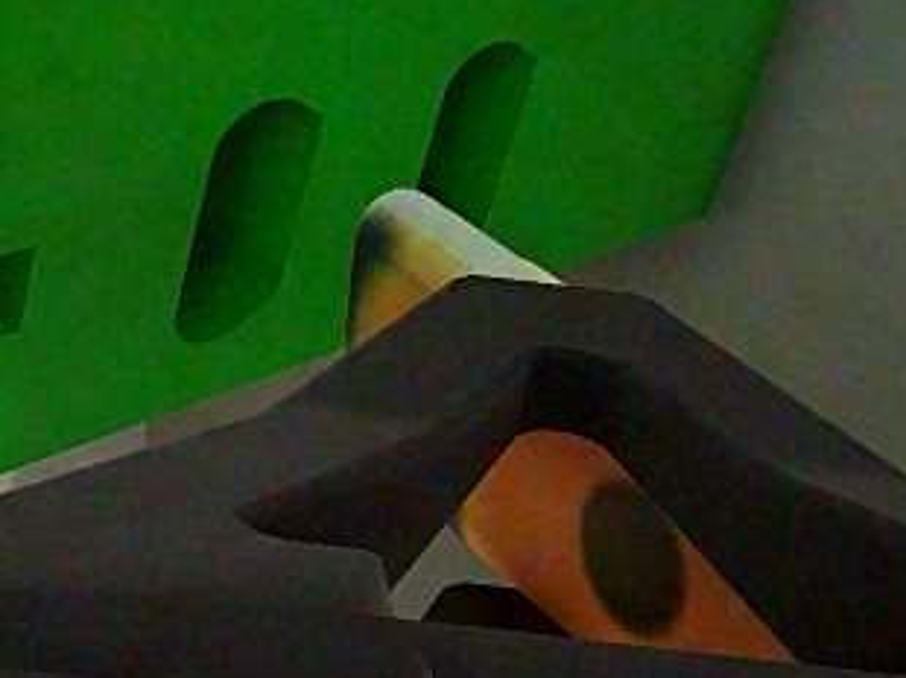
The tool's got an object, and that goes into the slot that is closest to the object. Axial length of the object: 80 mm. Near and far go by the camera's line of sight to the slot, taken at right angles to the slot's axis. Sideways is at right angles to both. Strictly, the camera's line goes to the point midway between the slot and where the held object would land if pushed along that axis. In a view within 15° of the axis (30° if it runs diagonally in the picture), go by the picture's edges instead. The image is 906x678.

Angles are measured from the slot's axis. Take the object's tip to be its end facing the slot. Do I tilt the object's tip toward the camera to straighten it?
Yes.
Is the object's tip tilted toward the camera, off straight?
No.
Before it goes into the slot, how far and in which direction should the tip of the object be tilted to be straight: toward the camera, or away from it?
16° toward the camera
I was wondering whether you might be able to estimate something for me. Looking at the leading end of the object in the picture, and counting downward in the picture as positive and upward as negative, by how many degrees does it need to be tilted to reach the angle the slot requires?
-3°
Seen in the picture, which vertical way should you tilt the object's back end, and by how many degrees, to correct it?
Down, 3°
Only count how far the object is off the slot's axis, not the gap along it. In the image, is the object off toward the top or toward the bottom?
Top
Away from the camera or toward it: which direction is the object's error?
Away from the camera.
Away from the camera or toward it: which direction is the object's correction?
Toward the camera.
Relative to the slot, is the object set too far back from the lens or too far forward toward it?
Too far back from the lens, 0.9 mm.
